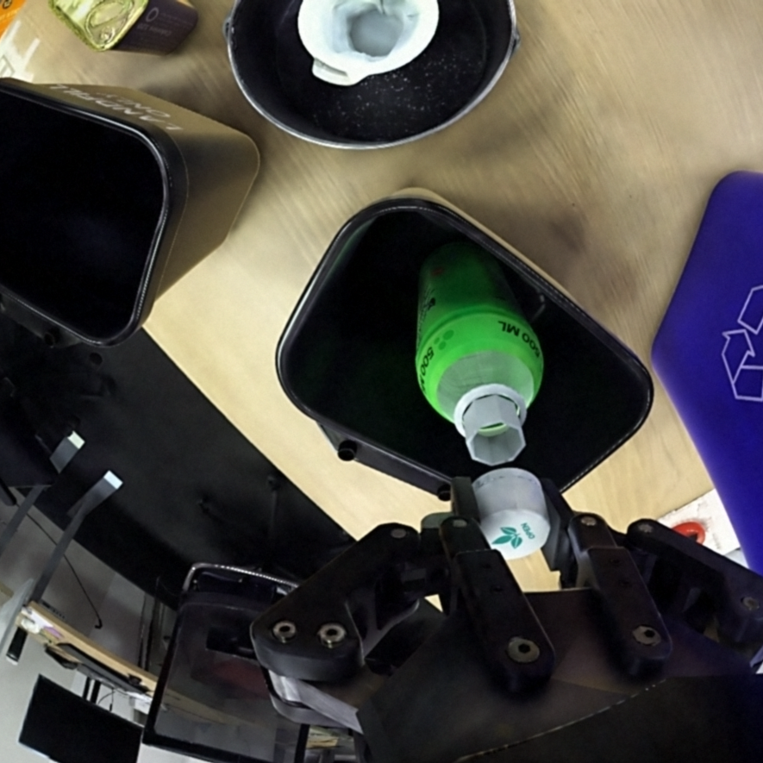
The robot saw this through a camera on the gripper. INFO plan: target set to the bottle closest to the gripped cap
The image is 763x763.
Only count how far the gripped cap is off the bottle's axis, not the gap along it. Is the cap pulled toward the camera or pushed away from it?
pushed
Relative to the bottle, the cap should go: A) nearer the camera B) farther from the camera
A
